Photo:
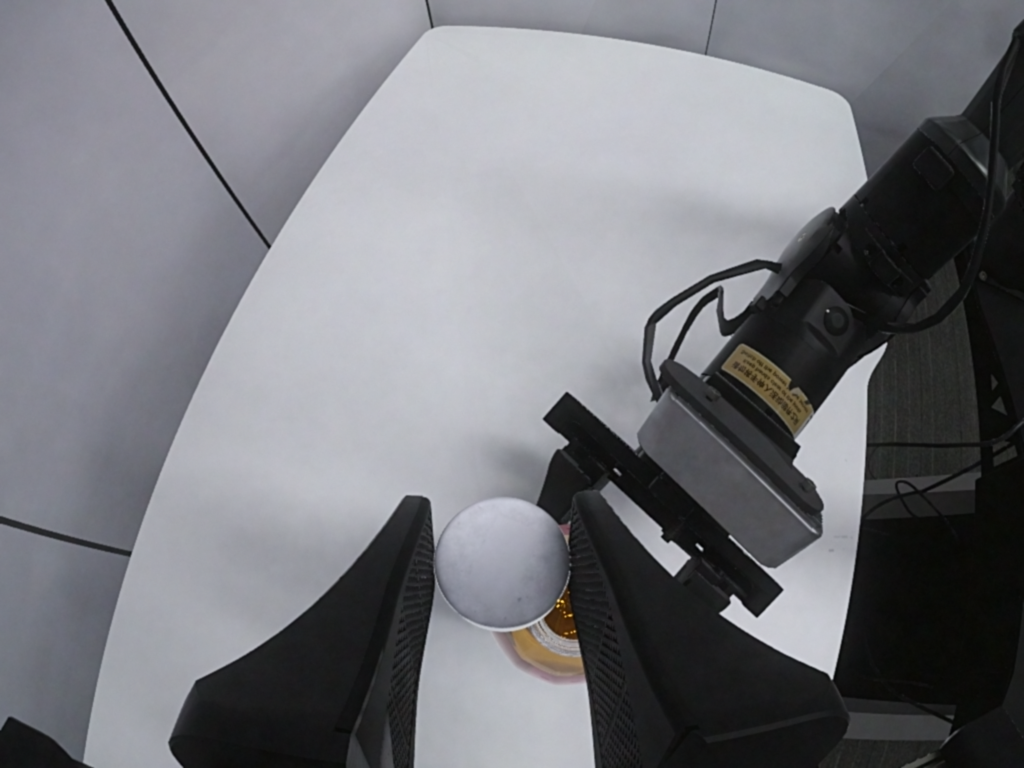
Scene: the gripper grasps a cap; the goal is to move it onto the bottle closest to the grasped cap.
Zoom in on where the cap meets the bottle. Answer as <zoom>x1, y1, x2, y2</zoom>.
<zoom>290, 400, 630, 740</zoom>
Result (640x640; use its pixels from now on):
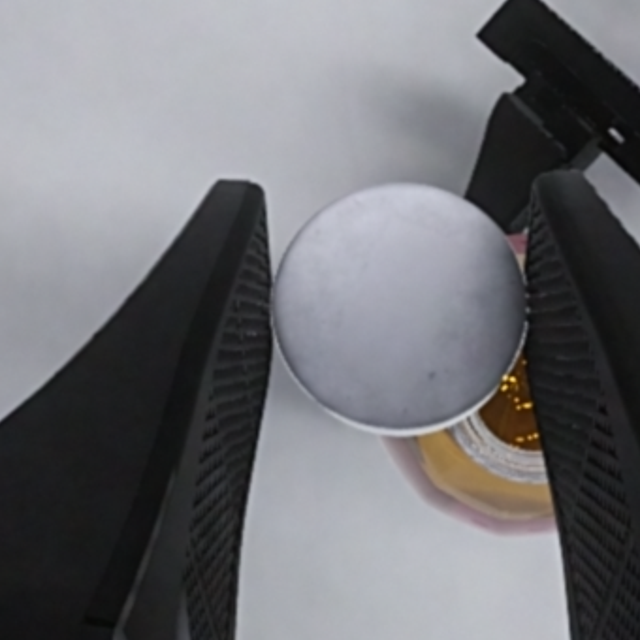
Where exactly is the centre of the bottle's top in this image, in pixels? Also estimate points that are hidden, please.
(539, 393)
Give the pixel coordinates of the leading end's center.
(400, 319)
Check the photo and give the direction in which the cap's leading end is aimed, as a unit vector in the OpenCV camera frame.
[0.00, 0.50, 0.86]
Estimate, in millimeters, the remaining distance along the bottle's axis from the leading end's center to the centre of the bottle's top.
Unclear when looking along the axis: probably 12 to 28 mm. A look from the side would settle it.
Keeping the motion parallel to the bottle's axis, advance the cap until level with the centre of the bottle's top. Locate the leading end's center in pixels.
(412, 326)
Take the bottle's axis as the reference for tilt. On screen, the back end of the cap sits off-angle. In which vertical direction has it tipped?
Up
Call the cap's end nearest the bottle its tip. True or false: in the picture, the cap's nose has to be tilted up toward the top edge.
True
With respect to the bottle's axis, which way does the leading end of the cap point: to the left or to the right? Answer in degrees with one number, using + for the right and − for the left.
-4
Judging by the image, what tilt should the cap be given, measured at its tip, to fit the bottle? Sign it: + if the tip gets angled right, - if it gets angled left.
4°
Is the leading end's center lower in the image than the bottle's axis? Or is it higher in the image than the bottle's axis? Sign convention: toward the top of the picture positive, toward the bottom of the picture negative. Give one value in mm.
10
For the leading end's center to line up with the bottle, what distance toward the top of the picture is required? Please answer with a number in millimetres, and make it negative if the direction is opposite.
-10
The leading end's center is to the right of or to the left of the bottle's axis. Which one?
Left
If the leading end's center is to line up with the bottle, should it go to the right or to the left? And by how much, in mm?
Right, 18 mm
